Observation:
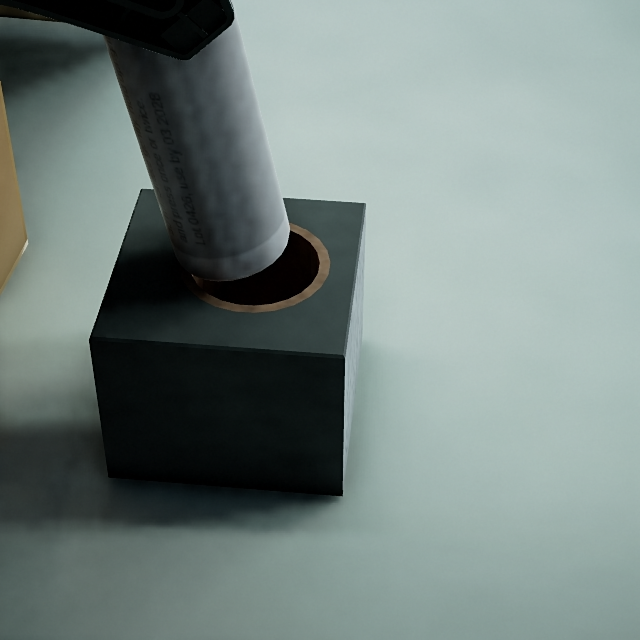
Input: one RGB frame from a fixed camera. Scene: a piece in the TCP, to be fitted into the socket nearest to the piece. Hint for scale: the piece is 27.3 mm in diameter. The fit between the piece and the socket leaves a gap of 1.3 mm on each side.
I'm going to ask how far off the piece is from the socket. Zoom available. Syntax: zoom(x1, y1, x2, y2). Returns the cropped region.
zoom(0, 0, 380, 380)
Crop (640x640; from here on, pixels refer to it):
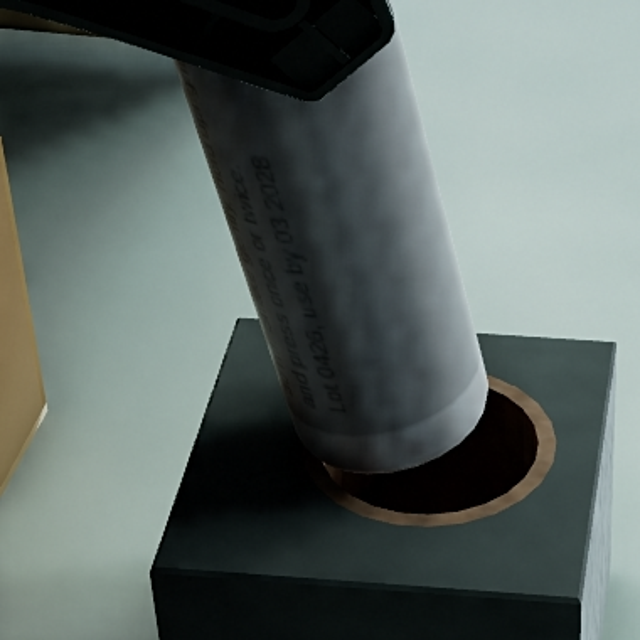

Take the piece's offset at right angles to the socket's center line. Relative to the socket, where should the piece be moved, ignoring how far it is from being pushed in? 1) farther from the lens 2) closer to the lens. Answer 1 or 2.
2

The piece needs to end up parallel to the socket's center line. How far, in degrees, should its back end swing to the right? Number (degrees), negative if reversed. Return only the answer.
11

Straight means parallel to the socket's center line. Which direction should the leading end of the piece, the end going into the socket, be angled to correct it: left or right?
left
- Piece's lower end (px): (394, 414)
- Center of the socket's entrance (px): (429, 443)
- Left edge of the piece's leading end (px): (301, 432)
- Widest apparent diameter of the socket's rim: 218 px
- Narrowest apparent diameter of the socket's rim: 136 px
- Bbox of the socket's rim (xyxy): [320, 377, 538, 514]
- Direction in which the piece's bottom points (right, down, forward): [0.18, 0.72, 0.67]
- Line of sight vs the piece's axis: 52°
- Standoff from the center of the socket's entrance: 2.2 mm
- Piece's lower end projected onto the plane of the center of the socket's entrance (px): (395, 427)
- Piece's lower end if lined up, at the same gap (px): (429, 431)
